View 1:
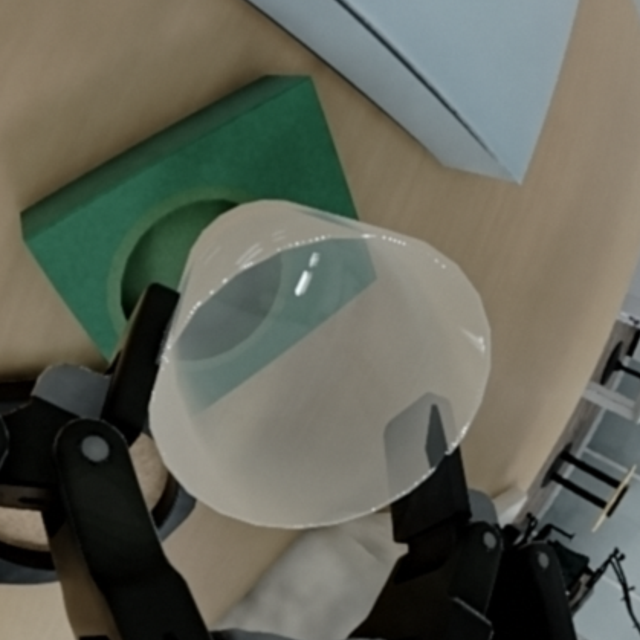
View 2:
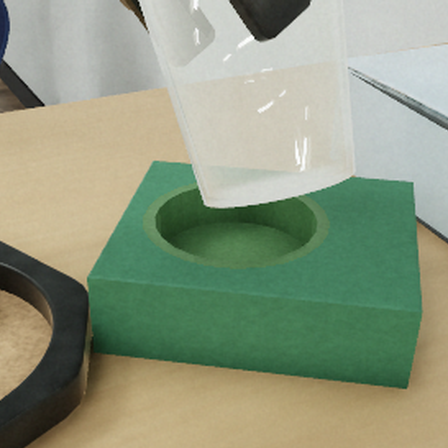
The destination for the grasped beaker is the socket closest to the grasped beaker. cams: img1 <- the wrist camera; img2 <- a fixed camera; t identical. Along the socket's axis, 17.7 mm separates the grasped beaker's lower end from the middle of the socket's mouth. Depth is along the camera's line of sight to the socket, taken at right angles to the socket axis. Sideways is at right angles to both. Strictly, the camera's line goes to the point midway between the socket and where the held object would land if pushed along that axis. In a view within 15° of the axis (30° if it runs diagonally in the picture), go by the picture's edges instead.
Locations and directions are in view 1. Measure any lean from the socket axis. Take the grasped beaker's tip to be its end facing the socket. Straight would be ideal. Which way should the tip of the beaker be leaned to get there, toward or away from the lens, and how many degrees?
Toward the lens, 19.4°
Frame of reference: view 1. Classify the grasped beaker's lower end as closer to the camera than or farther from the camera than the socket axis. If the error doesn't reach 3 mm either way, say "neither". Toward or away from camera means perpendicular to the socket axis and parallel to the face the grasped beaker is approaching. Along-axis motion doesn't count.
farther
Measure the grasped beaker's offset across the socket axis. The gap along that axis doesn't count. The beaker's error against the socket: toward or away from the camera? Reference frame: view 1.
Away
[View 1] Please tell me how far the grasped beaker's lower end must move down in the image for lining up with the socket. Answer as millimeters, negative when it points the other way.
14.9
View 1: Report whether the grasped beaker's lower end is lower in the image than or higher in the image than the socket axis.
higher
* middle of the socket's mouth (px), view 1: [206, 285]
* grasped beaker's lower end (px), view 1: [268, 283]
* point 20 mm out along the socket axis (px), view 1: [230, 307]
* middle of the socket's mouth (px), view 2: [236, 219]
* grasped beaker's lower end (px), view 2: [278, 186]
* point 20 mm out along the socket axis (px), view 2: [237, 174]
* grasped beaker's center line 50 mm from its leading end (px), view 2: [252, 53]
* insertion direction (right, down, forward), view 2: [-0.01, 0.81, 0.59]
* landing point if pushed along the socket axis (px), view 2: [276, 226]
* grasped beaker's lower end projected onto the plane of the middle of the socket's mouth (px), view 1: [245, 266]
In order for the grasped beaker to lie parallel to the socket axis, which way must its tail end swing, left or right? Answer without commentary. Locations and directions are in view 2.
right
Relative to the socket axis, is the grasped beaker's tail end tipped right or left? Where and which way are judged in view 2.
left
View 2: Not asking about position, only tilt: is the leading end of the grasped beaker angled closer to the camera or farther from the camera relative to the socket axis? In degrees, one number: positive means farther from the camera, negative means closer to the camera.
-16.7
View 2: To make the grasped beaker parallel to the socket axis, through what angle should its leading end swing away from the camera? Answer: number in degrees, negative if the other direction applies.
16.7
